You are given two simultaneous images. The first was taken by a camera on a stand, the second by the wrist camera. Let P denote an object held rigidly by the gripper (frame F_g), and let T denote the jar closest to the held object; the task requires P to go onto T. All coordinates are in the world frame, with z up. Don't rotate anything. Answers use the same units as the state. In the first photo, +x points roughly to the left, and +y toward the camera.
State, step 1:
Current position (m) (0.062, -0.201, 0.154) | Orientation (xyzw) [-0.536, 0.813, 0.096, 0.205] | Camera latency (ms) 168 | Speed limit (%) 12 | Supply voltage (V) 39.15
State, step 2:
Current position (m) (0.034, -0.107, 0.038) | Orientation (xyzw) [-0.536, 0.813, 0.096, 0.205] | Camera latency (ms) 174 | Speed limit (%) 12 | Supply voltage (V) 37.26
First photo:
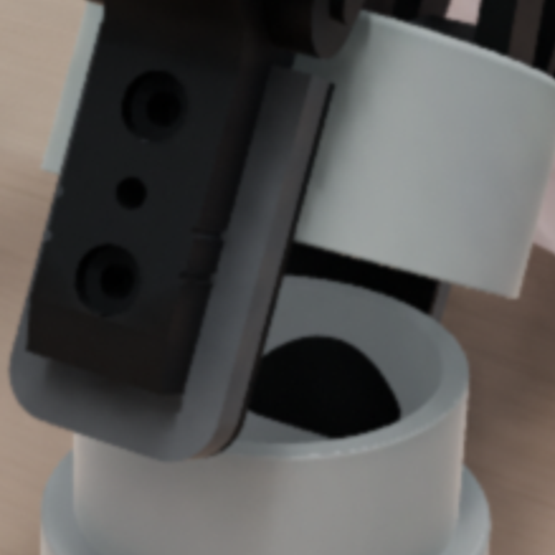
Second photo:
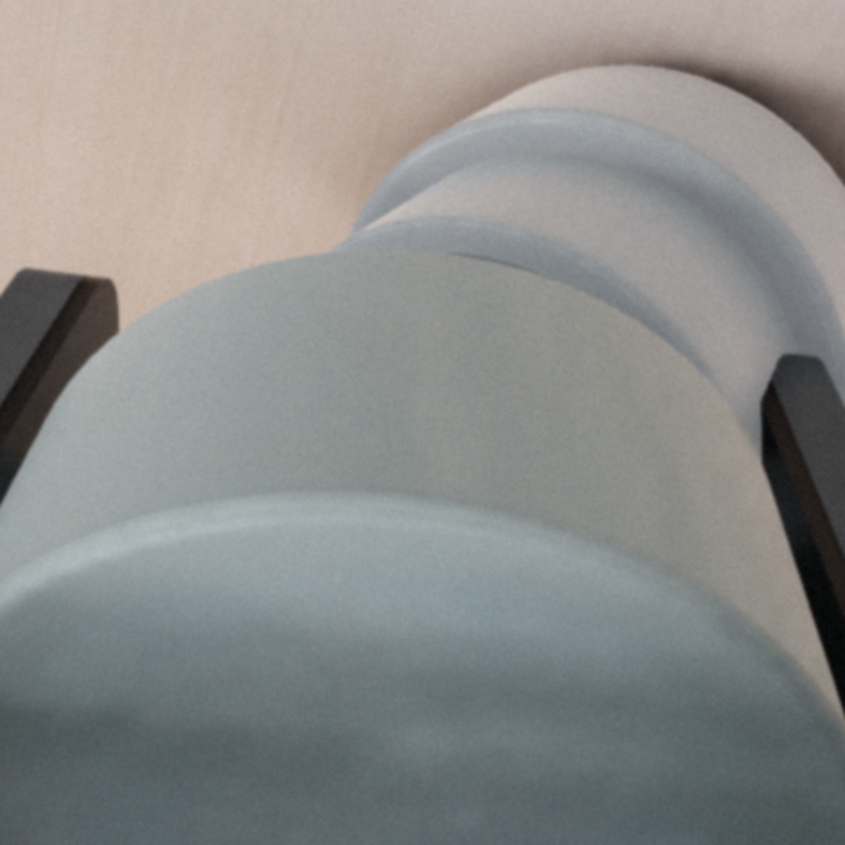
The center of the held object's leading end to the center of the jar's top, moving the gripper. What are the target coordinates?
(0.034, -0.107, 0.023)

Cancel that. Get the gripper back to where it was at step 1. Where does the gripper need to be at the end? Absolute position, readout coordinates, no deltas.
(0.062, -0.201, 0.154)

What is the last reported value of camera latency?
174 ms
